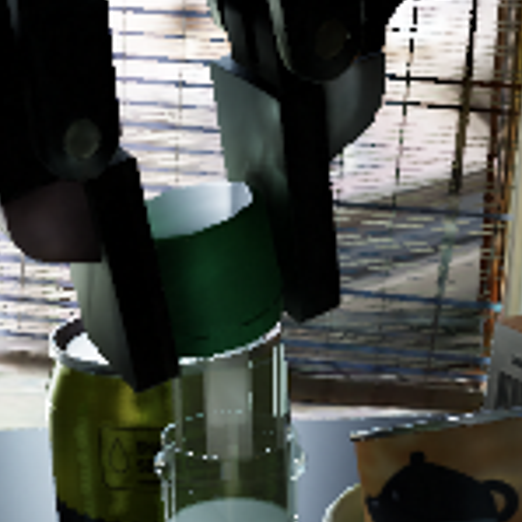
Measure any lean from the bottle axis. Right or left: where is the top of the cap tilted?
left

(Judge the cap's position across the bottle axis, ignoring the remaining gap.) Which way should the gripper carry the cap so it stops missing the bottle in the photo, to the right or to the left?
It should carry it to the right.

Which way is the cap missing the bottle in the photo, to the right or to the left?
It's missing it to the left.

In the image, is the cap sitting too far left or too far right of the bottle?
Left

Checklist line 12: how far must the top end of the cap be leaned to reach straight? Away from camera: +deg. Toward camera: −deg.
9°

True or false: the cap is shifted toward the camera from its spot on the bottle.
True

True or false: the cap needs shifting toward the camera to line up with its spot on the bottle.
False

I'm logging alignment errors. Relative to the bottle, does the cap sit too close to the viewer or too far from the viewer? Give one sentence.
It sits too close to the viewer.
